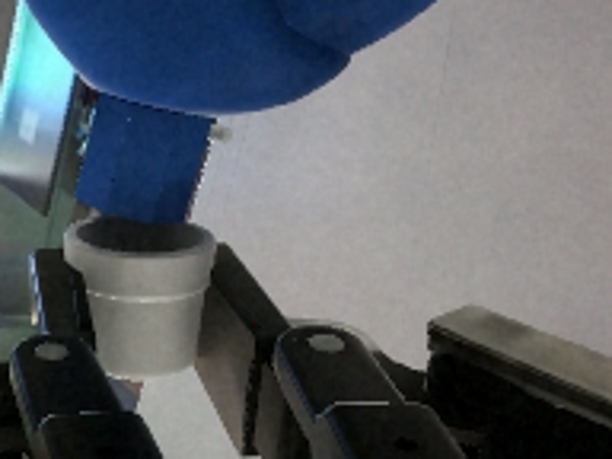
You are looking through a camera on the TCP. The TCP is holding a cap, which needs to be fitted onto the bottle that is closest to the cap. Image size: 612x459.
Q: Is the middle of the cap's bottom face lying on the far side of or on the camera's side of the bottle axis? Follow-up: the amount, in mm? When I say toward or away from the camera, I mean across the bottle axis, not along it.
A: Unclear from this view: probably between 9.0 mm to the camera's side and 2.0 mm to the far side. A closer look or another angle would help.
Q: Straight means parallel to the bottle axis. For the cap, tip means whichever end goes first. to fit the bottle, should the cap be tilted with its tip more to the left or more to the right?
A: right
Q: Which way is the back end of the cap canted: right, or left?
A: It's canted right.
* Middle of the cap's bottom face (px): (139, 233)
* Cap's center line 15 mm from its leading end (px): (135, 315)
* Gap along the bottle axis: 3.7 mm
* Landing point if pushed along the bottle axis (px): (144, 213)
